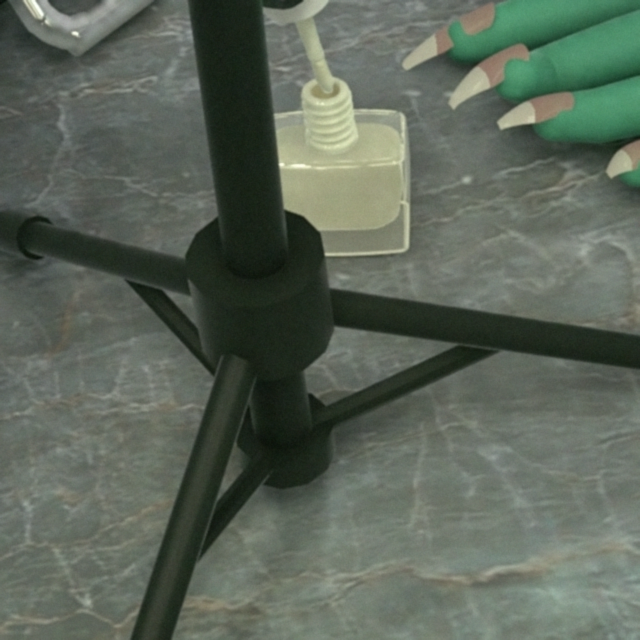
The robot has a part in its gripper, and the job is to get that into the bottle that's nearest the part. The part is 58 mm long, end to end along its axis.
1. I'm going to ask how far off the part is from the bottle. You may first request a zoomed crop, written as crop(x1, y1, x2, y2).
crop(190, 0, 390, 200)
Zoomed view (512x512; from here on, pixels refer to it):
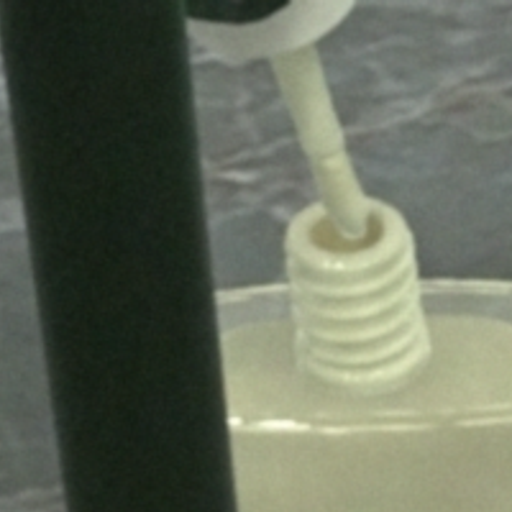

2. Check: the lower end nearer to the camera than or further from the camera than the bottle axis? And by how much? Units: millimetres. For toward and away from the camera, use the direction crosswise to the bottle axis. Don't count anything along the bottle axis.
nearer, 4.4 mm

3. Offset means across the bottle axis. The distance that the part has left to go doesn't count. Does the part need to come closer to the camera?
No.

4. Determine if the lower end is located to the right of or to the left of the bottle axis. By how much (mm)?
right, 0.7 mm

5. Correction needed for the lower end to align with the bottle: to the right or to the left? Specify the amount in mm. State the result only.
left, 0.7 mm

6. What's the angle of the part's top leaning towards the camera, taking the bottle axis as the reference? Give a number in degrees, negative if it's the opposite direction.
-1

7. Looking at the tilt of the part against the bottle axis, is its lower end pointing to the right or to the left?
right

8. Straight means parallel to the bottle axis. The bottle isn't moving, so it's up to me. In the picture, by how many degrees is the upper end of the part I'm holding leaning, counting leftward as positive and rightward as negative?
10°

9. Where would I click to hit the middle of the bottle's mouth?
(345, 230)

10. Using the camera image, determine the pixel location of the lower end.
(353, 231)

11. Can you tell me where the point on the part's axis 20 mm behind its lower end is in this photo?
(295, 62)

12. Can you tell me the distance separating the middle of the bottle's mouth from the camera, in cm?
45.5 cm

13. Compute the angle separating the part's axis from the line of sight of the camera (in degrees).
51°

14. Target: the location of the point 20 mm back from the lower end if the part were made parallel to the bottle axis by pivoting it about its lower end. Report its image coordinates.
(333, 58)

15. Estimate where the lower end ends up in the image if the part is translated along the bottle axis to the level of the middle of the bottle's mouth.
(357, 262)

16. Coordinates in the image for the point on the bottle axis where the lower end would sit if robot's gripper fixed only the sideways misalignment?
(342, 200)

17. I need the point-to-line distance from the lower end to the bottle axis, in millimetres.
4.5 mm
